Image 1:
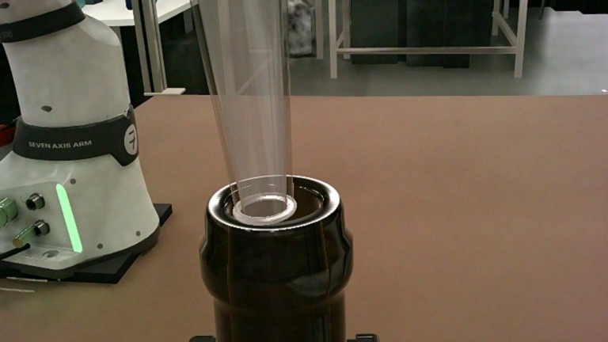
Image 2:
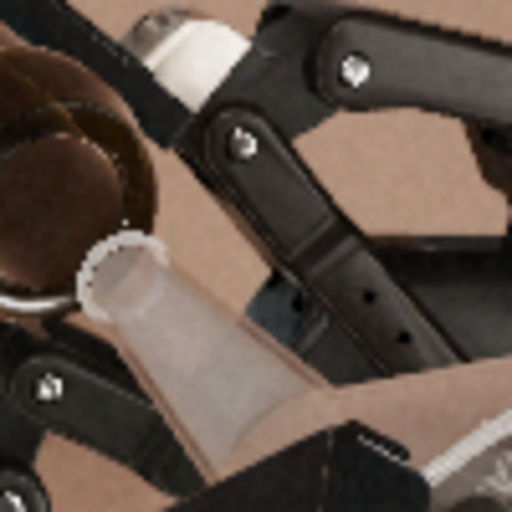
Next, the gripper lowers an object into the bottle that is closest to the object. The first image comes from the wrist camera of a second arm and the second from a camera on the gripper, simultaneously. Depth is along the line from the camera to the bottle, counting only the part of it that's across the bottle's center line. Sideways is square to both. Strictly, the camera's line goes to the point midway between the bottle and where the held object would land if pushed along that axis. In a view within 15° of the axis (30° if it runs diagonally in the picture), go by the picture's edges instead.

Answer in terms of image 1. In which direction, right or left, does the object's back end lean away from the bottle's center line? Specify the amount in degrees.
3 degrees left

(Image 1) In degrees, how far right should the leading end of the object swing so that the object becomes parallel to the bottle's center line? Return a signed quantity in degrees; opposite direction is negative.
-3

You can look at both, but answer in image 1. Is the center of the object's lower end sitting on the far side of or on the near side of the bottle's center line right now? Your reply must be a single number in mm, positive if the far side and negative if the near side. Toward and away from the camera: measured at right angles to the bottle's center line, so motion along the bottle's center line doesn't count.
-11.0

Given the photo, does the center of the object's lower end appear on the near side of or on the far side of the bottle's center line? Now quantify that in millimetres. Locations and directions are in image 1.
11.0 mm to the near side

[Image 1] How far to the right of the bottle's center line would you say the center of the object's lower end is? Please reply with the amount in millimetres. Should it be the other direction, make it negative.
-1.9

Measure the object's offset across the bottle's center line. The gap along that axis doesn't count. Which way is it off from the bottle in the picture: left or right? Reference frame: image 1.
Left
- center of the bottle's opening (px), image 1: (273, 200)
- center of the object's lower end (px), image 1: (265, 212)
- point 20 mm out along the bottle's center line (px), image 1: (267, 108)
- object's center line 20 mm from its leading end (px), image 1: (252, 112)
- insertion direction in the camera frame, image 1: [0.04, 0.93, 0.37]
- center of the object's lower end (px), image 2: (121, 275)
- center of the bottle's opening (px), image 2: (54, 216)
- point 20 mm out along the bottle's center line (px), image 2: (123, 281)
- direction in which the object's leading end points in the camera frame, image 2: [-0.34, -0.48, 0.81]
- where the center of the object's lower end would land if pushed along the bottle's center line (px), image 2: (112, 266)
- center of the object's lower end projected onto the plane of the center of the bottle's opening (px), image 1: (266, 224)

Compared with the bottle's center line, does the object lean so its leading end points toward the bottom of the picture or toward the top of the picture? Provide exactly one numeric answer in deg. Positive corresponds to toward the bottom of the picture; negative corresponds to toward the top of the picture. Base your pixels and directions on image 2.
-2
